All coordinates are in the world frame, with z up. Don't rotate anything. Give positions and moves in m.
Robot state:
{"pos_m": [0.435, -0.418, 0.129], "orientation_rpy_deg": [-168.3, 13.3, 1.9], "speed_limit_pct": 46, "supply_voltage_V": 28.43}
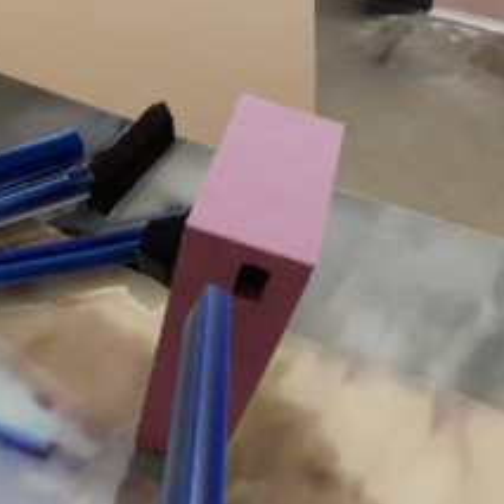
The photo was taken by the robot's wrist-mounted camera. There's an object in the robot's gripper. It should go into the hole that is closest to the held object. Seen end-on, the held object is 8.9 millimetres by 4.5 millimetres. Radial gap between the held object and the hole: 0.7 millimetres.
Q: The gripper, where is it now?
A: [0.435, -0.418, 0.129]
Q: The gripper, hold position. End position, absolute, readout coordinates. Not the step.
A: [0.435, -0.418, 0.129]
